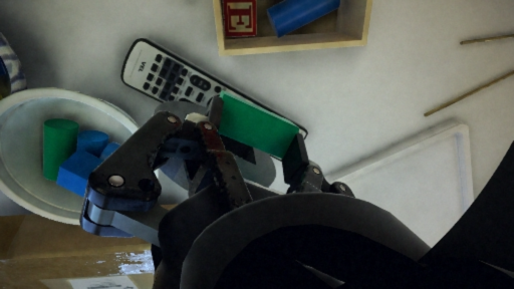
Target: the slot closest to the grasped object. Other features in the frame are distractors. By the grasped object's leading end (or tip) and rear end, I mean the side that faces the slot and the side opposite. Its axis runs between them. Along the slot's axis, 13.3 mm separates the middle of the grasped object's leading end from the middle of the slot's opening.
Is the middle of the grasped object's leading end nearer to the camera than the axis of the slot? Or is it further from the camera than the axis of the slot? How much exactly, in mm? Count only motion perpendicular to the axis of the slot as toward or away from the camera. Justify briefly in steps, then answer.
Leading end at [245, 140], slot at [220, 139]
Gap along the axis ≈ 13.3 mm
Pushed straight in, it lands at [236, 153]
Its miss has a component of 4.0 px nearer to the camera
Scale that way ≈ 0.53 px/mm
Offset = 4.0 / 0.53 = 7.5 mm
Final answer: Nearer, 7.5 mm
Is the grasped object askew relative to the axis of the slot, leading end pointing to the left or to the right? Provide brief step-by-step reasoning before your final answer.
Leading end at [245, 140]
20 mm back along its center line: [256, 117]
If it were straight, that would be at [259, 119]
The difference has a component of 3.6 px to the left
At about 1.35 px/mm, that's 3.6 / 1.35 = 2.7 mm
Its rear end leans asin(2.7 / 20) = 8° that way, so its leading end points to the right
Final answer: Right
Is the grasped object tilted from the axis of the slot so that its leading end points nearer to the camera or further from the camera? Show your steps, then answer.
If it were straight, the grasped object would be seen about 69° from end-on
It's seen about 77° from end-on
Its rear end leans 77 - 69 = 8° further from the camera, so its leading end points nearer to the camera
Final answer: Nearer
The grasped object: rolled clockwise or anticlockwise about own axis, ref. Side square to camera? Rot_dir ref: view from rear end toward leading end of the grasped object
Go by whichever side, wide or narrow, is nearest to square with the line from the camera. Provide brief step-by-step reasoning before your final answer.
Across its leading end, its midline runs from [208, 125] to [279, 154]
Square to the camera, that would run from [209, 123] to [281, 157]
So it's rolled about 14° anticlockwise
Final answer: Anticlockwise
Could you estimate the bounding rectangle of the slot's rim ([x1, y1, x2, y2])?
[180, 113, 256, 165]
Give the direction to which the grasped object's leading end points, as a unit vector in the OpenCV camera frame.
[-0.43, 0.88, 0.21]
